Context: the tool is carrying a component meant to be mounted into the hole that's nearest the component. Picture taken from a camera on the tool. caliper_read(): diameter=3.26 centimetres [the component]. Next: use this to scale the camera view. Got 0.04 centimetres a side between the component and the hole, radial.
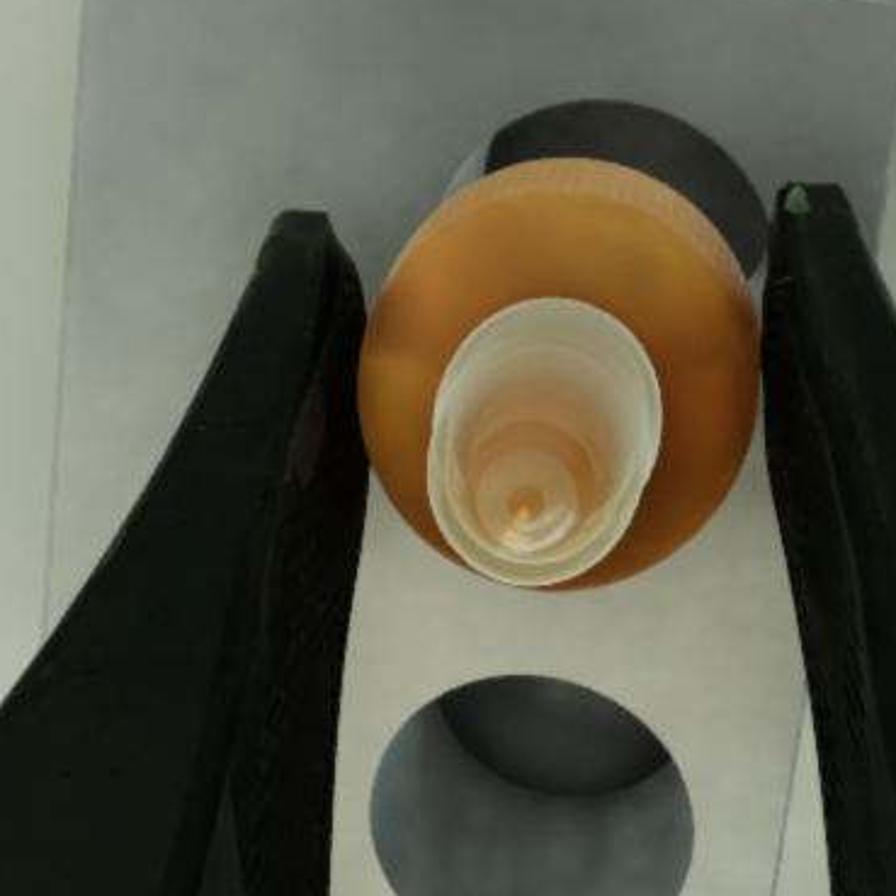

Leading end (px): [567, 348]
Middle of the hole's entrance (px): [601, 271]
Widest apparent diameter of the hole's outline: 350 px
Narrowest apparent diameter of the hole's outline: 333 px
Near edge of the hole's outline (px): [660, 110]
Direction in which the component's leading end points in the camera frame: [0.02, 0.04, 1.00]
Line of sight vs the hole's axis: 18°
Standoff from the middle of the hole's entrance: 17 mm
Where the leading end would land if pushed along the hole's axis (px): [590, 287]
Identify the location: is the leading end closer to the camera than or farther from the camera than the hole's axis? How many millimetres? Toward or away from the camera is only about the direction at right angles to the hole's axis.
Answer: Farther, 2 mm
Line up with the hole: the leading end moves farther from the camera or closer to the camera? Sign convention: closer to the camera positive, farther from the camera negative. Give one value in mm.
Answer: 2
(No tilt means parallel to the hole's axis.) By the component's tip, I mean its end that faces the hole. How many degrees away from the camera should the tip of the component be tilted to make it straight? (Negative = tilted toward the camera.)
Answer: -13°
